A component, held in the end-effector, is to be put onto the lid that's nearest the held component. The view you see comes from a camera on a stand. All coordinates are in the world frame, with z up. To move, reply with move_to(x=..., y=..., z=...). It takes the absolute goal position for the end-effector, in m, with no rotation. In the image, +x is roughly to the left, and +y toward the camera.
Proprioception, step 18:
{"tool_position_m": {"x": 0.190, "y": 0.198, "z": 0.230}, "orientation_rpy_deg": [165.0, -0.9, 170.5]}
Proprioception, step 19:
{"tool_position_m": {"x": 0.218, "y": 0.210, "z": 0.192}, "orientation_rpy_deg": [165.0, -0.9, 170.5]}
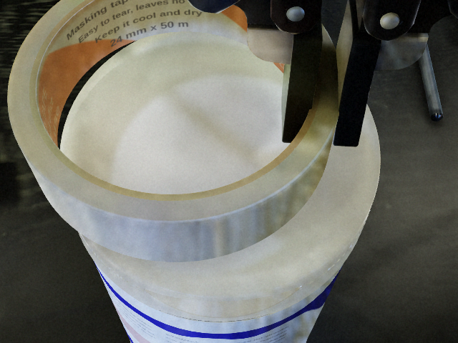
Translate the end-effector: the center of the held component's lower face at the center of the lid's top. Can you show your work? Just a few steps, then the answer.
Now at {"x": 0.218, "y": 0.210, "z": 0.192}
Move by {"x": -0.013, "y": -0.002, "z": -0.010}
x: 0.218 - 0.013 = 0.205
y: 0.210 - 0.002 = 0.208
z: 0.192 - 0.010 = 0.182
Answer: move_to(x=0.205, y=0.208, z=0.182)

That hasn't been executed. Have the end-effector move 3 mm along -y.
move_to(x=0.218, y=0.207, z=0.192)
